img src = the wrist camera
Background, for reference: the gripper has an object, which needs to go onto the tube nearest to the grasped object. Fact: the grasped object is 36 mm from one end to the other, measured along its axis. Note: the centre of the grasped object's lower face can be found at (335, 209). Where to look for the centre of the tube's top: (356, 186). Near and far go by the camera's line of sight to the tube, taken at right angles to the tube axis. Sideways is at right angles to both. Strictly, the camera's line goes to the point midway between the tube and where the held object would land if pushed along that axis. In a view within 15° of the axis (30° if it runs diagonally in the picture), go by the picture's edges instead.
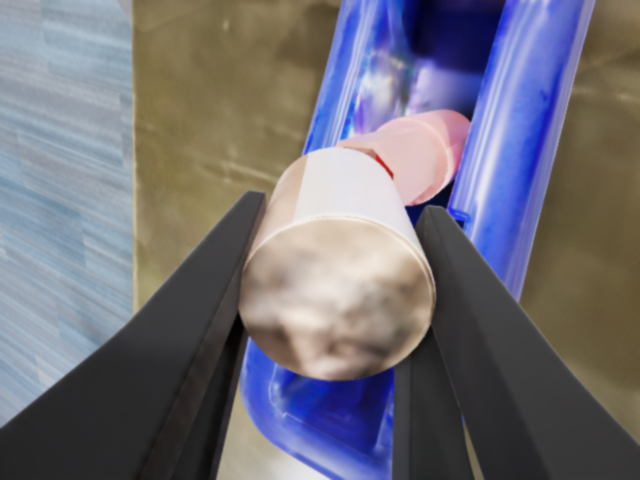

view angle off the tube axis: 26.9°

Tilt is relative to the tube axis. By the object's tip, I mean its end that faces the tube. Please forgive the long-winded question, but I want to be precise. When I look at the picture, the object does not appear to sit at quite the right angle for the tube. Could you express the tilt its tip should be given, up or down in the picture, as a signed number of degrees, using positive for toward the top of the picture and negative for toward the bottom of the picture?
-17.9°

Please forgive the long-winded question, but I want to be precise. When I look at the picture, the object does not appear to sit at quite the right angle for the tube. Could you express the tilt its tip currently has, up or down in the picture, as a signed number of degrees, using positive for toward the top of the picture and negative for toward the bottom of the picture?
+17.9°

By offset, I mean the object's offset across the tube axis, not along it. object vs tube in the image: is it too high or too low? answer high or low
low

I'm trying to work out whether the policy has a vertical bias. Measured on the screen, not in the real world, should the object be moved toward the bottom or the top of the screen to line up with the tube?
Top
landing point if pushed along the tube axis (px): (351, 200)
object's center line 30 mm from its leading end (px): (335, 284)
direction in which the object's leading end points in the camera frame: [0.03, -0.42, 0.90]
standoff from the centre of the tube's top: 8.2 mm

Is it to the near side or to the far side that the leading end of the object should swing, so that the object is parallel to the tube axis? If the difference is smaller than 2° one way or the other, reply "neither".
near side

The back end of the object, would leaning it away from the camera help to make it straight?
Yes

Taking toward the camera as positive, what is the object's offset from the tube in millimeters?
-2.5 mm

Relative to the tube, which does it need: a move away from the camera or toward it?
toward
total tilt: 27.5°
